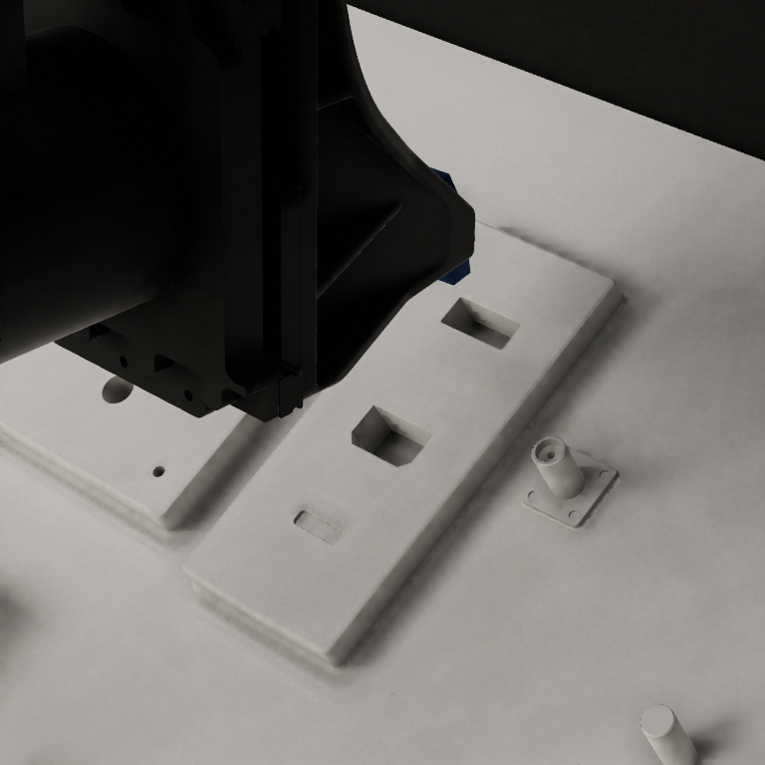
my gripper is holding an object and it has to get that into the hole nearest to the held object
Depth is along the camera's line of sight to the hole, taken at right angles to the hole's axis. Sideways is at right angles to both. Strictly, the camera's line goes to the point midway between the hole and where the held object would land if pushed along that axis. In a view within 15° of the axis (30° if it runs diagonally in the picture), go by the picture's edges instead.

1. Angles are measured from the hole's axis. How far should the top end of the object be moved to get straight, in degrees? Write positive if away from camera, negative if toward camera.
-11°
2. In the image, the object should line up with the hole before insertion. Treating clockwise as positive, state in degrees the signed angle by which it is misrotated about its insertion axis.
-4°
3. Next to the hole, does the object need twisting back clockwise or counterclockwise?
clockwise
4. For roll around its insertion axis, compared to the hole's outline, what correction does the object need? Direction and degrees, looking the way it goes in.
Clockwise 4°
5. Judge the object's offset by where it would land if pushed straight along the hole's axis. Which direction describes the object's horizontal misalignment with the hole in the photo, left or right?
Left
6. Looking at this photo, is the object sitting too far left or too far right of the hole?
It's sitting too far left.
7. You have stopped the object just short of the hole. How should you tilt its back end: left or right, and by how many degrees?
Left, 18°
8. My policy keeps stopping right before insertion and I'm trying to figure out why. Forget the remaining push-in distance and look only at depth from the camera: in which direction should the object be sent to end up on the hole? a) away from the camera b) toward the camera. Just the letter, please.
a
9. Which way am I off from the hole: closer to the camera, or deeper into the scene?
Closer to the camera.
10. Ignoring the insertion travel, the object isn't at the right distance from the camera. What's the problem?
It's too close to the camera.
